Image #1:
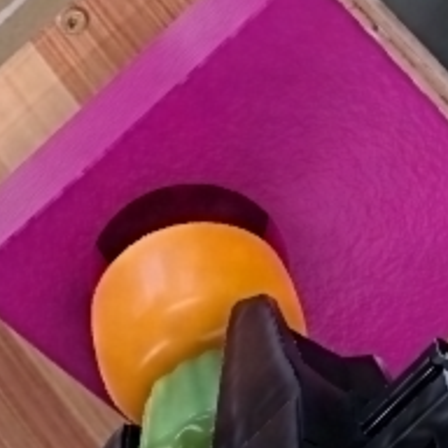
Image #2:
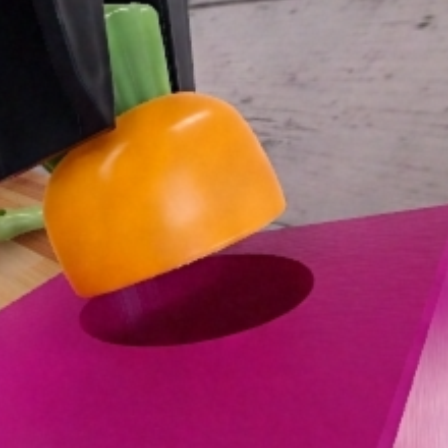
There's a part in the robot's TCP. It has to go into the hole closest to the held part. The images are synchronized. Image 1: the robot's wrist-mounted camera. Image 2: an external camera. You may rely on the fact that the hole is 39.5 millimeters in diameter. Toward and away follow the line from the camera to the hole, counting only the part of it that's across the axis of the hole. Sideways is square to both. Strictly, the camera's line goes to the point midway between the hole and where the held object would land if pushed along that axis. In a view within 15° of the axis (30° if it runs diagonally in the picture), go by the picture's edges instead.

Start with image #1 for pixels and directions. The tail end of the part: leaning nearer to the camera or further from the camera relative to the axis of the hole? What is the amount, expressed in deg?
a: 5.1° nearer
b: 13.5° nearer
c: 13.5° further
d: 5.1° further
c

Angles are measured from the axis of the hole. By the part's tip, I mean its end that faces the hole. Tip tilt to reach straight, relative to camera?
13.5° away from the camera.

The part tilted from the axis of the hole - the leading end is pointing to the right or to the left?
left

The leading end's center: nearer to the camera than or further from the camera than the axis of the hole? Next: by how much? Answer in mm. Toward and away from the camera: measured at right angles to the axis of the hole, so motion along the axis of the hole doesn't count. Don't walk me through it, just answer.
0.6 mm further

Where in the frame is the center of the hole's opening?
[188, 274]

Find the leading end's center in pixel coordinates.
[188, 296]

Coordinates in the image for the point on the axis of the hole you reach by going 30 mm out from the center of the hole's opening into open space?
[201, 359]

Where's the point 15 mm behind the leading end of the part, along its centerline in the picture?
[204, 352]

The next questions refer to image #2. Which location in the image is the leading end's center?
[167, 258]

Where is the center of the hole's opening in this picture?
[175, 293]

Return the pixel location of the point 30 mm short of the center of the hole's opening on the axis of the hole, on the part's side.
[133, 143]

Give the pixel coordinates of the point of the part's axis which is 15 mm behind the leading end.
[133, 190]

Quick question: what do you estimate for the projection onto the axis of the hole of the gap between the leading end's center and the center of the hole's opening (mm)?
7.3

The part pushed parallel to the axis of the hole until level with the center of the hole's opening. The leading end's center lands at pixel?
[176, 291]

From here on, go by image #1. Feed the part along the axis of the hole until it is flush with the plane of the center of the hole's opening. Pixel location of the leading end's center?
[186, 277]

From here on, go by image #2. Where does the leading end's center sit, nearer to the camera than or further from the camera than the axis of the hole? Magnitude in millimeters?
0.8 mm further
